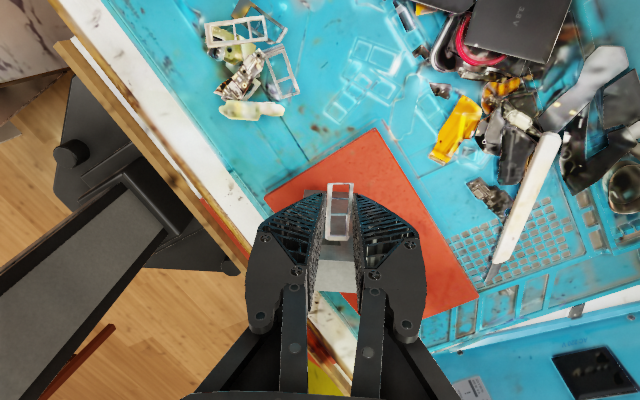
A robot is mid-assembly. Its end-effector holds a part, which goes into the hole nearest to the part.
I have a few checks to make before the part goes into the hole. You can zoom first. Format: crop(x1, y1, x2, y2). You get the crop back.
crop(290, 160, 400, 270)
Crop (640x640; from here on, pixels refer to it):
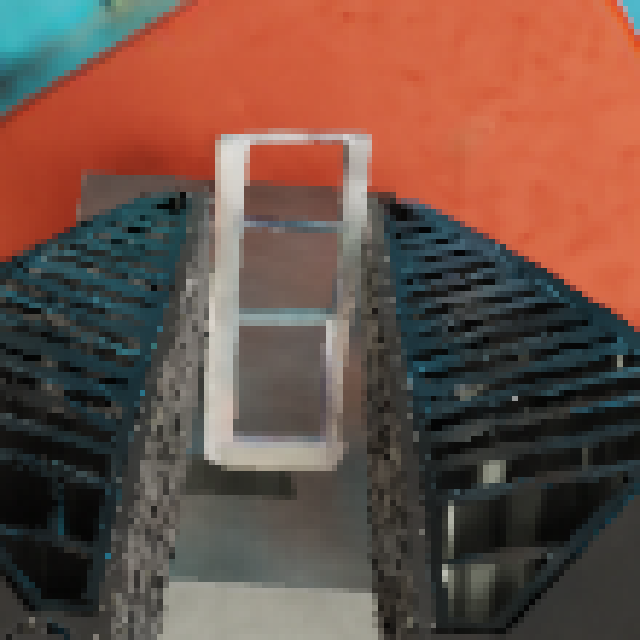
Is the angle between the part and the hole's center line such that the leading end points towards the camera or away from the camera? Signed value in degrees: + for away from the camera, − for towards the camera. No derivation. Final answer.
-4
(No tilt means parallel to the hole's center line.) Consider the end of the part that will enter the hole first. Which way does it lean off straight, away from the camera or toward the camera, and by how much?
Toward the camera, 4°
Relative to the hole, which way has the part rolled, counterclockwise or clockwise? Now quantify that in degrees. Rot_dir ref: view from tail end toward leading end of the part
Counterclockwise, 3°
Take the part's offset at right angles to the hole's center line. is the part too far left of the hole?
no
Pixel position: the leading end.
[270, 465]
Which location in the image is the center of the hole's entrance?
[203, 474]
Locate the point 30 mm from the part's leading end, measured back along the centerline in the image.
[290, 194]
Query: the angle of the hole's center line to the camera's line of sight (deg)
55°
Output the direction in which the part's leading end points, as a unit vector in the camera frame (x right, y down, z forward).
[-0.04, 0.91, 0.41]
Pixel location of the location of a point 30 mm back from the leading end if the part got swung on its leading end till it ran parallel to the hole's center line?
[295, 205]
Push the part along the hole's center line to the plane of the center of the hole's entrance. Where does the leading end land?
[269, 483]
